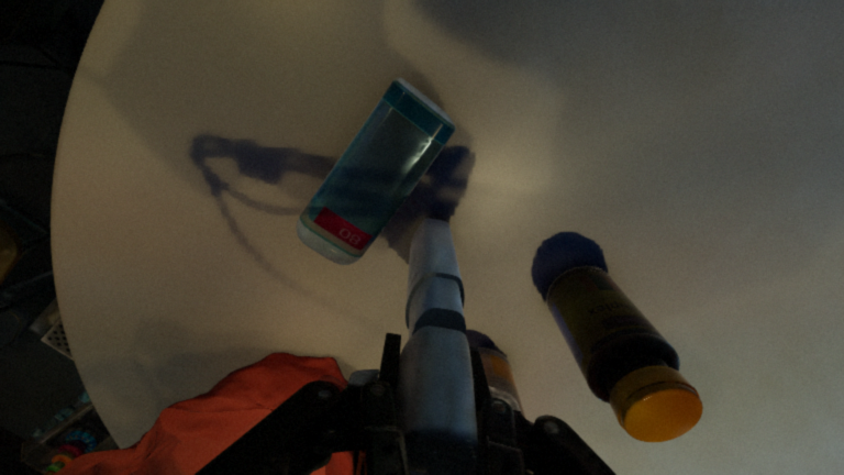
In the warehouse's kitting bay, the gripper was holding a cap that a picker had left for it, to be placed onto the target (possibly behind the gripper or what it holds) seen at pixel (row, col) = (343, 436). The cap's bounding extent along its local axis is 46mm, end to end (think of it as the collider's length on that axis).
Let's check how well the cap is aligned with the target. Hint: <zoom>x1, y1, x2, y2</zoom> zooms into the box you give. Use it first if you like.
<zoom>300, 185, 590, 475</zoom>
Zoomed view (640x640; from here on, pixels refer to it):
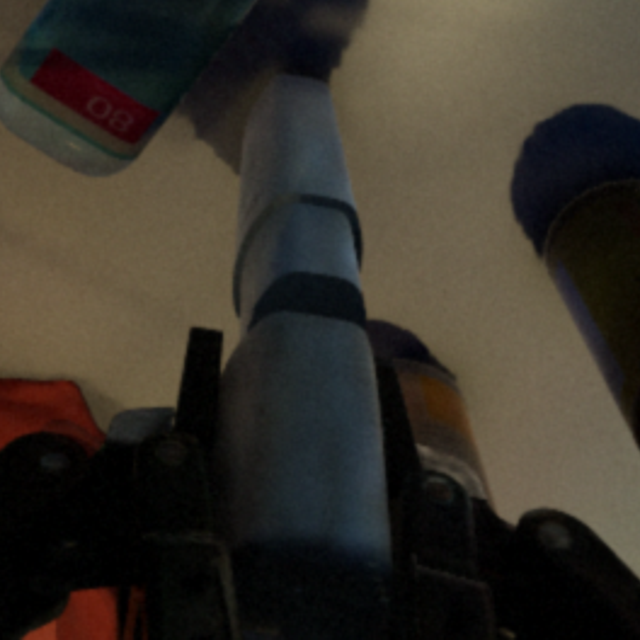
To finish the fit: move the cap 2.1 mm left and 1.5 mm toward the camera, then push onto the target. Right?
Not yet. That move goes the wrong way. Tilt the cap's rear end 2.6 degrees right and 4.9 degrees toward the camera, pivoting on its leading end. Move the cap 2.1 mm right and 1.5 mm toward the camera. Then push it straight on.
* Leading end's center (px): [293, 396]
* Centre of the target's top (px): [300, 350]
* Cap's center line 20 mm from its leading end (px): [291, 486]
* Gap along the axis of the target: 11.5 mm
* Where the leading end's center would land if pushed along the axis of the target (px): [291, 356]
